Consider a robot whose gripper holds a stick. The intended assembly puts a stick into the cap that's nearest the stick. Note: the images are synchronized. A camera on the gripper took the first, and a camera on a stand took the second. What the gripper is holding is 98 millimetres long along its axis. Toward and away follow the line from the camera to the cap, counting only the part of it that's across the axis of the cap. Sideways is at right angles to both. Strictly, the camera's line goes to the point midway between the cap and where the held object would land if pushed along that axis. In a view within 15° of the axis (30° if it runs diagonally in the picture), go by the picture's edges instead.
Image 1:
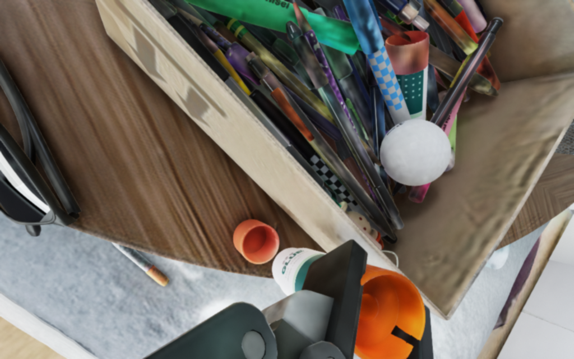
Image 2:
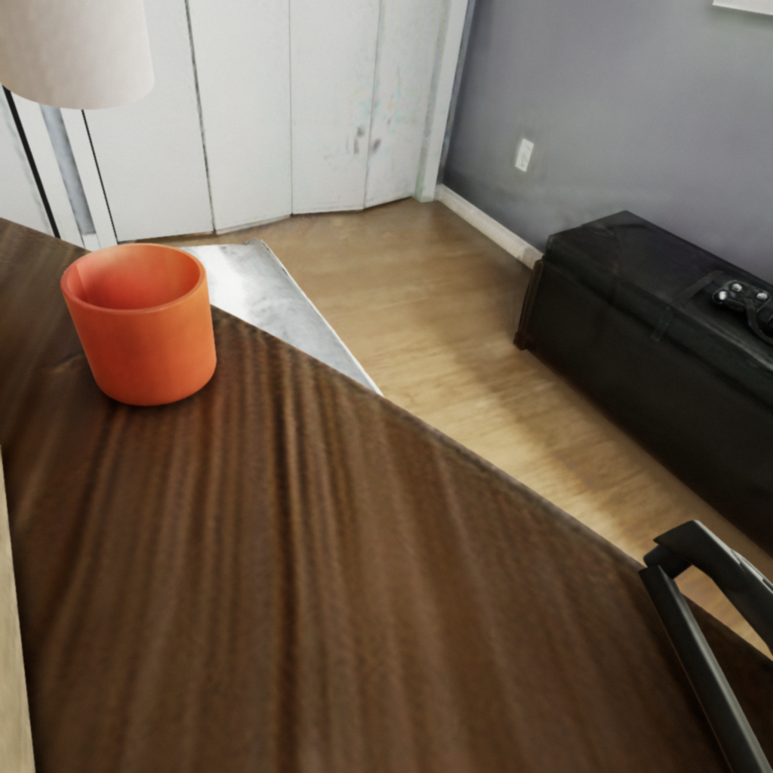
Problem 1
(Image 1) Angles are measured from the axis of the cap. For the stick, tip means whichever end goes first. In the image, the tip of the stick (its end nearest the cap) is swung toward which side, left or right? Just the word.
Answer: right
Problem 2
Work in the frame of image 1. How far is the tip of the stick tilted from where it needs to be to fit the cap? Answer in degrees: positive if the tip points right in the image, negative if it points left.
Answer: +7°
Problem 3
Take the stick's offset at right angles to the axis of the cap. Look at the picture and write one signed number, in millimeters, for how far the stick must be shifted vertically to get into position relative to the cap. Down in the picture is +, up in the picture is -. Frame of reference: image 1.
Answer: -7.8 mm
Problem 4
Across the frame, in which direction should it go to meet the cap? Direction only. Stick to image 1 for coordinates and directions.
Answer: left
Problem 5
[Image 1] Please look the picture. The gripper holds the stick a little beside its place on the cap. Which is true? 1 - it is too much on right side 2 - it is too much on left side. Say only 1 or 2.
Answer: 1
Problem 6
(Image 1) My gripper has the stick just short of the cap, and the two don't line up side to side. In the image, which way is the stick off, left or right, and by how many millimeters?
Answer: Right, 8.6 mm
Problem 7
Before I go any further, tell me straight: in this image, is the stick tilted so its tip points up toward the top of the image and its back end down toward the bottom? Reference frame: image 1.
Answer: No
